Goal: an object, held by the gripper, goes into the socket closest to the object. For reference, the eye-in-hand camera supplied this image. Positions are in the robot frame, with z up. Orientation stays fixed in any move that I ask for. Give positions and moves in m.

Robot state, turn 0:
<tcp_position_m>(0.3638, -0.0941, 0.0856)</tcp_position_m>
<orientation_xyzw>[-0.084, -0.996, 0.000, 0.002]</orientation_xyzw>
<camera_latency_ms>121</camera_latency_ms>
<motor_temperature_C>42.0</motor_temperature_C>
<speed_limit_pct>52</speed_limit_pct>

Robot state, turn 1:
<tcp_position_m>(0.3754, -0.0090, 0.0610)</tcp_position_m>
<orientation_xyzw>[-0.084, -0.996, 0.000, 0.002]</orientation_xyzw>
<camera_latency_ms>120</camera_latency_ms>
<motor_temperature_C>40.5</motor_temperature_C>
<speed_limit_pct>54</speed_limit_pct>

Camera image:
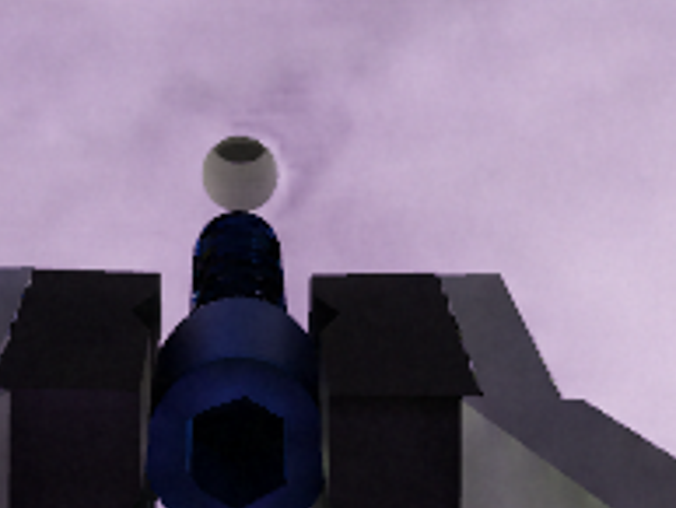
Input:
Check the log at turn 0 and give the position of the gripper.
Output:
(0.3638, -0.0941, 0.0856)
